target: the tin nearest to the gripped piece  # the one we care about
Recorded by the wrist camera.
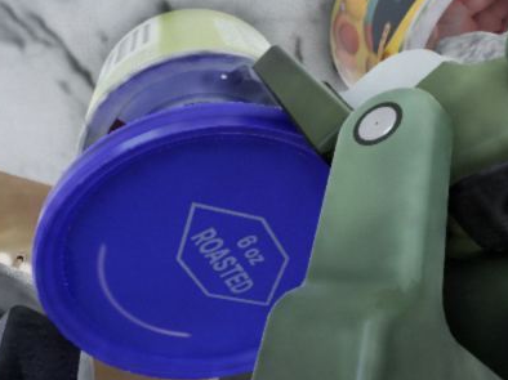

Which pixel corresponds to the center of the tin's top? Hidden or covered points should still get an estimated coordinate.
(204, 175)
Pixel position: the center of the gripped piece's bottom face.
(210, 254)
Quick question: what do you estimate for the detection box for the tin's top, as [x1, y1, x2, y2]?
[72, 49, 330, 270]
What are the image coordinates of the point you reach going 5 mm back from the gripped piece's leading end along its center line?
(213, 268)
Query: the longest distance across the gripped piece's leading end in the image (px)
343 px
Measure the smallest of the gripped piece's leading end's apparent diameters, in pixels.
251 px
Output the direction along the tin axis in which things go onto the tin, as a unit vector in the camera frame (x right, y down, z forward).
[-0.09, -0.50, 0.86]
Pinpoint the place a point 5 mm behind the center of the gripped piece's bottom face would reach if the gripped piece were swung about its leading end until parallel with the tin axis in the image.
(213, 268)
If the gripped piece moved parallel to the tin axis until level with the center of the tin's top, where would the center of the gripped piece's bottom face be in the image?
(196, 175)
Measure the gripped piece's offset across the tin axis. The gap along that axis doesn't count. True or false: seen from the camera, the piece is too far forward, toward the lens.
True
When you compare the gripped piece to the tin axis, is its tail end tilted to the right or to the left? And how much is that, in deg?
Right, 1°
